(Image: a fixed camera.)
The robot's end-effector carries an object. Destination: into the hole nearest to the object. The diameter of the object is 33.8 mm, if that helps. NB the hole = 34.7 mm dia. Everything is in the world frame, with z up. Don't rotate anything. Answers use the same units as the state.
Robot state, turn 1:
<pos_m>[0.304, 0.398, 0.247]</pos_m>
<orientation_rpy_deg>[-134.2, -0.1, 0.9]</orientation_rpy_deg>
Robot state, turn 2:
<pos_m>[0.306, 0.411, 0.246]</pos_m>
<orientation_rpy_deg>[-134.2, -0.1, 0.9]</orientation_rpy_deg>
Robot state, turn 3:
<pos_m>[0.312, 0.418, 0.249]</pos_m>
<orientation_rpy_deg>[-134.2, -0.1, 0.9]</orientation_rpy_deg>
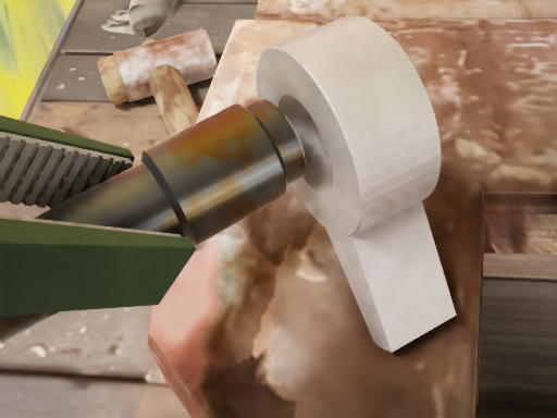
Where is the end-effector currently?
[0.312, 0.418, 0.249]
